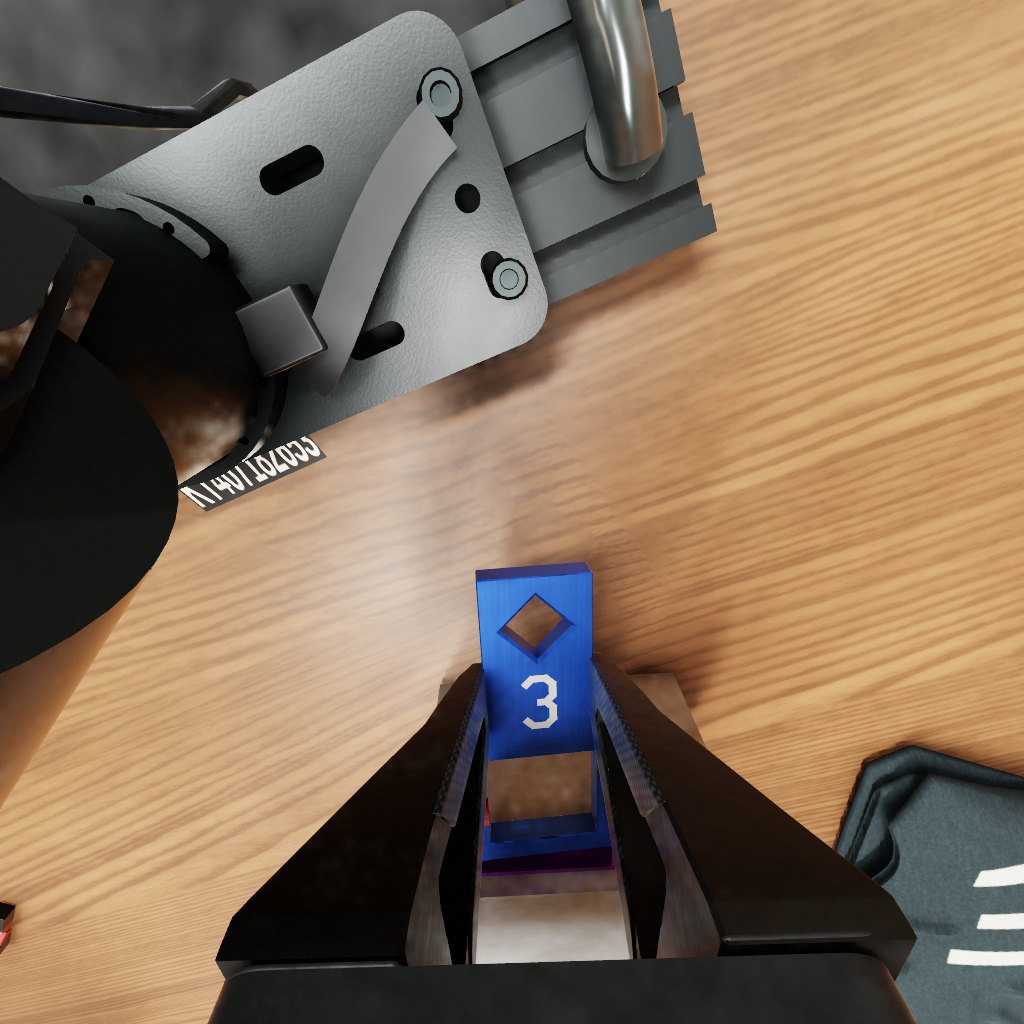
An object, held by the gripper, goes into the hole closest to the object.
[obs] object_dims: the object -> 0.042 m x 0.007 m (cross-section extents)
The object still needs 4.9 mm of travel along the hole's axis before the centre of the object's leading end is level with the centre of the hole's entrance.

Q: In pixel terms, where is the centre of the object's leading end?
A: (543, 843)
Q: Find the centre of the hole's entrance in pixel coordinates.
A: (542, 855)
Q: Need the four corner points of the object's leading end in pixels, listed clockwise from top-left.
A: (471, 840), (610, 824), (617, 846), (471, 862)
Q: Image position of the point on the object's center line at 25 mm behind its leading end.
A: (540, 773)
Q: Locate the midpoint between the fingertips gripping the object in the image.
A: (537, 683)
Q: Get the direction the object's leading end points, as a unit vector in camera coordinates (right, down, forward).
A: [0.05, 0.96, 0.29]
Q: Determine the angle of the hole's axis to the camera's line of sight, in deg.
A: 31.2°
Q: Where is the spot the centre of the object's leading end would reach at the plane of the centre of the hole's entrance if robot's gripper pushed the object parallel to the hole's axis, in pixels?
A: (543, 853)
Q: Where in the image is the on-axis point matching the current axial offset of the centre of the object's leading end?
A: (542, 844)
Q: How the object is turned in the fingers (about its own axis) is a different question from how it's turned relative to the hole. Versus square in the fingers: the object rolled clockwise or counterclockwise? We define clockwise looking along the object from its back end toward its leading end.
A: counterclockwise
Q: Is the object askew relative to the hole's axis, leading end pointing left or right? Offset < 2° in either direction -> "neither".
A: neither
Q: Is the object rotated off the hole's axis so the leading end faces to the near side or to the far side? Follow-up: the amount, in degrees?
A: near side, 7.9°
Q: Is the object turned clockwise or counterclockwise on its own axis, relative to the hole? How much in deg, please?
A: counterclockwise, 3.7°
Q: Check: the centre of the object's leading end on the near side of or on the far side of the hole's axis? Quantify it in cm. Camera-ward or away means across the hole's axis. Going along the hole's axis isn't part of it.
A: far side, 0.05 cm
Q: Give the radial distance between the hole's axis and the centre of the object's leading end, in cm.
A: 0.06 cm
